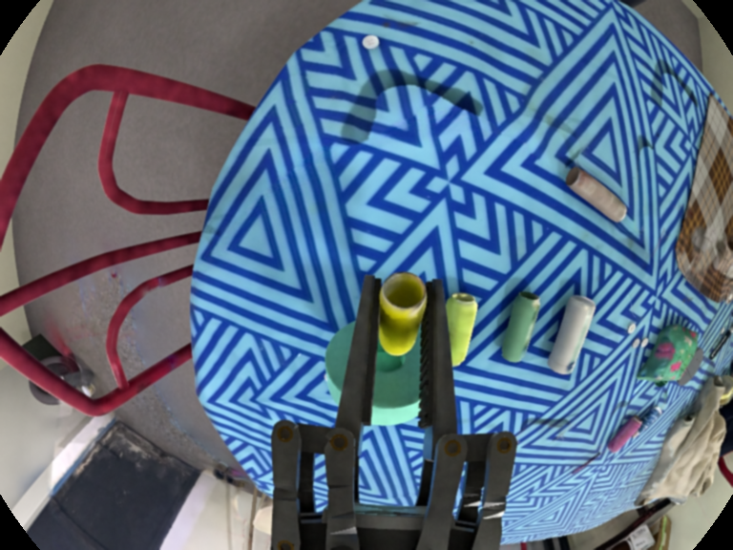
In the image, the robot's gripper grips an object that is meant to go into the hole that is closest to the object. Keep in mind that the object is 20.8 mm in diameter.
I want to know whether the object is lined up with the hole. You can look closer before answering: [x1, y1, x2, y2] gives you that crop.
[300, 220, 500, 420]
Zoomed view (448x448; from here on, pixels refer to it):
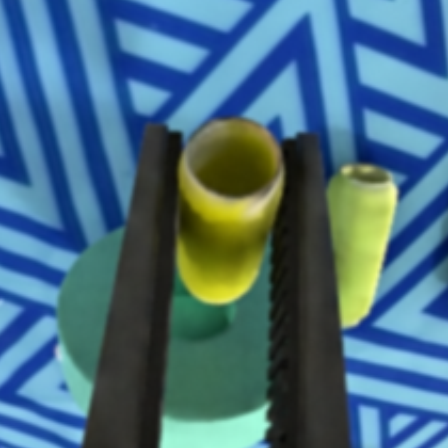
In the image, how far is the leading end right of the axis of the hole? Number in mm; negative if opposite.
5.8
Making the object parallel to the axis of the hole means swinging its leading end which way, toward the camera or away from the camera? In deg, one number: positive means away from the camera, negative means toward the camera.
-21
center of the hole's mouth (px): [191, 305]
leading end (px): [217, 270]
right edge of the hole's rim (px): [235, 310]
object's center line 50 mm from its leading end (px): [231, 176]
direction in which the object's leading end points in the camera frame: [0.04, 0.56, 0.82]
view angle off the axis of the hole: 40 deg
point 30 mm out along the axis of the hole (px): [200, 228]
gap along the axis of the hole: 16.4 mm
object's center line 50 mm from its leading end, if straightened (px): [239, 111]
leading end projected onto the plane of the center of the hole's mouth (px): [211, 310]
